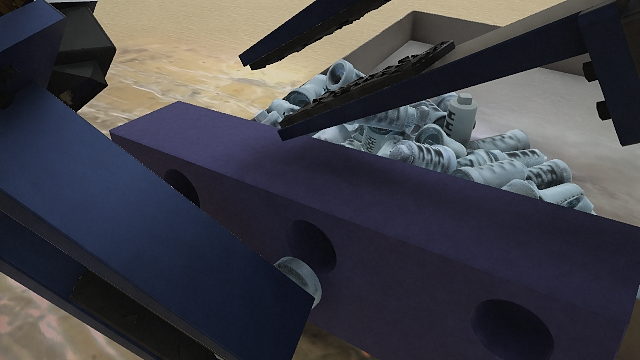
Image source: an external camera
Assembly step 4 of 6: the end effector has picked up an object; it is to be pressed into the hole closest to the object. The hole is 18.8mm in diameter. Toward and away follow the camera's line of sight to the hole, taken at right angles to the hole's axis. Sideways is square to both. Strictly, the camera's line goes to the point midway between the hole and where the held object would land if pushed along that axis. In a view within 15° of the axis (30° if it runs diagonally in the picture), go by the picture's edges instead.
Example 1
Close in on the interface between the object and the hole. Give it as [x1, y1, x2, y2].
[220, 170, 410, 360]
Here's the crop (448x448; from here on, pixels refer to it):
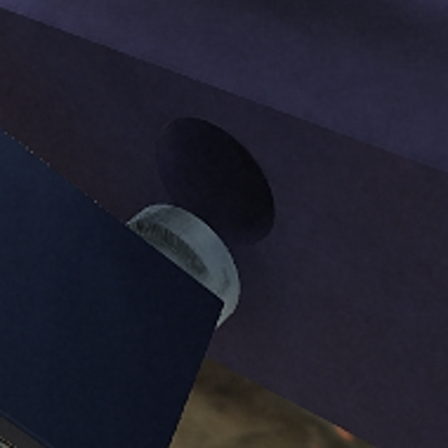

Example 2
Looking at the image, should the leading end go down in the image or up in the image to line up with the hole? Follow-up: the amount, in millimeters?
5.1 mm up

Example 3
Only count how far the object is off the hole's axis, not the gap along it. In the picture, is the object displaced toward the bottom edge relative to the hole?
Yes

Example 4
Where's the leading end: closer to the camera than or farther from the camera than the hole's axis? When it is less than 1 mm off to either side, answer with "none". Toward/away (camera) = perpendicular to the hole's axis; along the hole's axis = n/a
farther

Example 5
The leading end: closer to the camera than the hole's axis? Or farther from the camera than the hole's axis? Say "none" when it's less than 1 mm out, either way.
farther

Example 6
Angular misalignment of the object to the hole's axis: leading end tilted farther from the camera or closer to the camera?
farther

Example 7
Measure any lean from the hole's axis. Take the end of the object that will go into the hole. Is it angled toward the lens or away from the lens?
Away from the lens
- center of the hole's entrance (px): (212, 182)
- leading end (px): (185, 262)
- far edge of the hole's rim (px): (181, 212)
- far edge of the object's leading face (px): (155, 288)
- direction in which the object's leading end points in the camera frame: [0.57, -0.38, 0.73]
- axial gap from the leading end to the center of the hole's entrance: 3.0 mm
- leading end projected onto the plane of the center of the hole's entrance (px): (200, 248)
